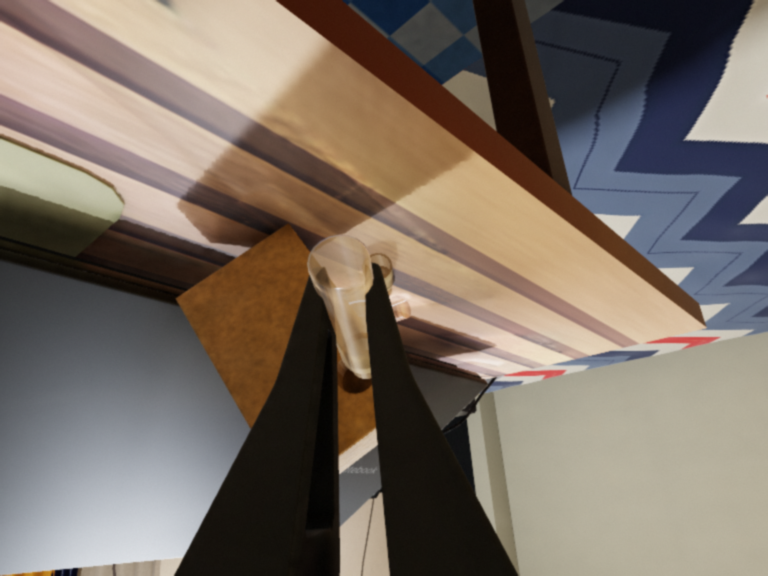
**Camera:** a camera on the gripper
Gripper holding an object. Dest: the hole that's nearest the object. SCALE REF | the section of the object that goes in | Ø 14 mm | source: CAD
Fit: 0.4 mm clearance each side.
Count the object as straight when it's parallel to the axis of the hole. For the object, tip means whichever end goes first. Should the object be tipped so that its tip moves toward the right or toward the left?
Its tip should move toward the right.
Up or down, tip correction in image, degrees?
Up 5°
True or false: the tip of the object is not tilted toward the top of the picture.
True
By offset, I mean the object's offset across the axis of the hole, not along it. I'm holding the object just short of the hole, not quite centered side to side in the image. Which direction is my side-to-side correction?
Leftward.
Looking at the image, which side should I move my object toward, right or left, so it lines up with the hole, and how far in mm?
Left, 5.4 mm
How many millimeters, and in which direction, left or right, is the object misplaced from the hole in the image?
5.4 mm, right
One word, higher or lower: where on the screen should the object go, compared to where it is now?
lower
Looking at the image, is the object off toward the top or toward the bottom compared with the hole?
It's off toward the top of the image.
